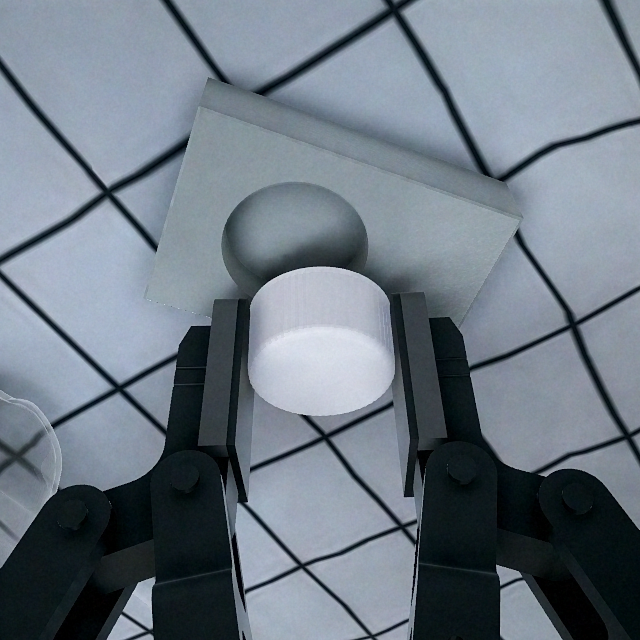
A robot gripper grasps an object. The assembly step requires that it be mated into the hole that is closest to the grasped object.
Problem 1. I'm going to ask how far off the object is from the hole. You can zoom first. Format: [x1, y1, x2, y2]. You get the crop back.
[100, 110, 460, 470]
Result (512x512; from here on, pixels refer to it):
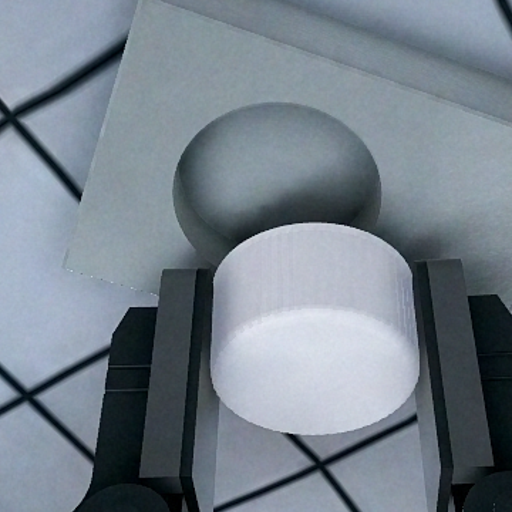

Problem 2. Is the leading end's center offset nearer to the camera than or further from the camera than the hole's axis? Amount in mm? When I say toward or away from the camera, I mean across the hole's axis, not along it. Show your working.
Leading end at (313, 292), hole at (277, 198)
Gap along the axis ≈ 7.3 mm
Pushed straight in, it lands at (312, 266)
Its miss has a component of 68.5 px further from the camera
Scale that way ≈ 5.4 px/mm
Offset = 68.5 / 5.4 = 12.7 mm
Answer: further, 12.7 mm

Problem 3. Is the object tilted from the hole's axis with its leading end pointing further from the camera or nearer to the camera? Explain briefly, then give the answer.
If it were straight, the object would be seen about 35° from end-on
It's seen about 49° from end-on
Its tail end leans 49 - 35 = 14° further from the camera, so its leading end points nearer to the camera
Answer: nearer

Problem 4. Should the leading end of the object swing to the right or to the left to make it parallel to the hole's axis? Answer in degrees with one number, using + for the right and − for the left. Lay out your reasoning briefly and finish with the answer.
Leading end at (313, 292)
10 mm back along its center line: (314, 343)
If it were straight, that would be at (314, 330)
The difference has a component of 0.1 px to the right
At about 6.71 px/mm, that's 0.1 / 6.71 = 0.0 mm
Its tail end leans asin(0.0 / 10) = 0° that way
Answer: 0

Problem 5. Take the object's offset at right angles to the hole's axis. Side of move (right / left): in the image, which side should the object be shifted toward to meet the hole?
Left

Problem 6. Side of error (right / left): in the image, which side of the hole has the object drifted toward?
Right
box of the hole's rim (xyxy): [172, 102, 381, 283]
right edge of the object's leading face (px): (413, 291)
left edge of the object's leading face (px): (212, 293)
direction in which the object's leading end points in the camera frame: [-0.02, -0.76, 0.65]
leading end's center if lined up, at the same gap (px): (276, 222)
